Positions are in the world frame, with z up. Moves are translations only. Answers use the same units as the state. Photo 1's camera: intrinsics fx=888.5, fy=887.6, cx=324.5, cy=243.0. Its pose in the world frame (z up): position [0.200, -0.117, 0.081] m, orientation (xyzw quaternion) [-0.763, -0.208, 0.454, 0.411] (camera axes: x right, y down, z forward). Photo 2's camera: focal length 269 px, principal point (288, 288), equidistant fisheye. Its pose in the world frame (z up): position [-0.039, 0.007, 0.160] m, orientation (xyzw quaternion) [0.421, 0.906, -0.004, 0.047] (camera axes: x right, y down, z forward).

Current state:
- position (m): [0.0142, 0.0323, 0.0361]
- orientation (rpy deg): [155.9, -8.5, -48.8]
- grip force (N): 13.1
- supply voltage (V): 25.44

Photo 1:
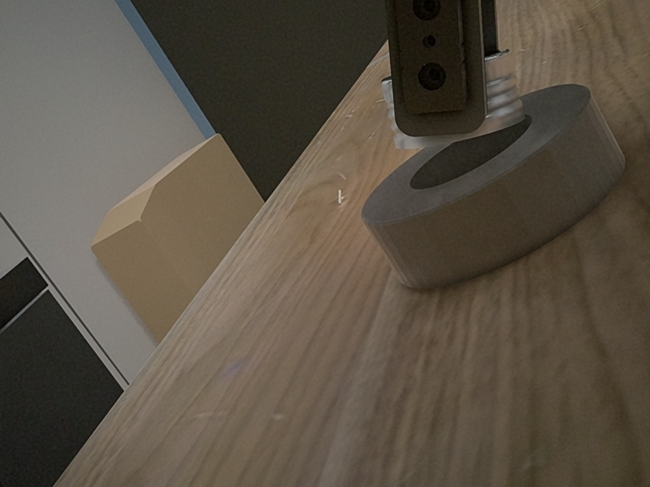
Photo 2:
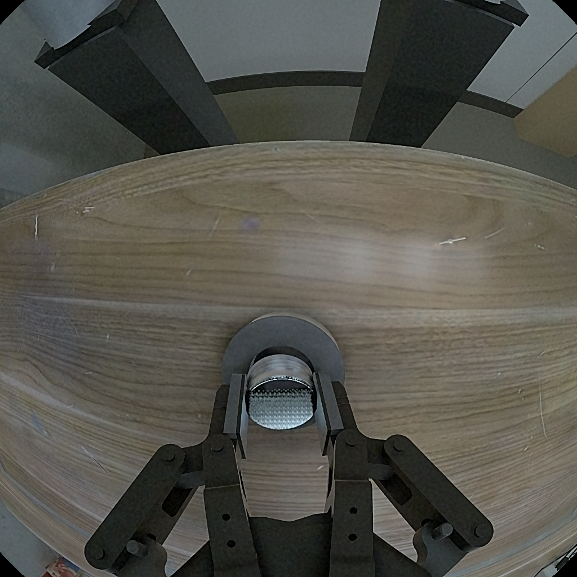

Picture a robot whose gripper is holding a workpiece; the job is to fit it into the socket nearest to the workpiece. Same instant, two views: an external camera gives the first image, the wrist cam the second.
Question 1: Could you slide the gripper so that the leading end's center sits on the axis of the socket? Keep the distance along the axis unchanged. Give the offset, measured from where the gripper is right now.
[-0.0003, 0.0000, 0.0000]

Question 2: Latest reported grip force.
13.1 N
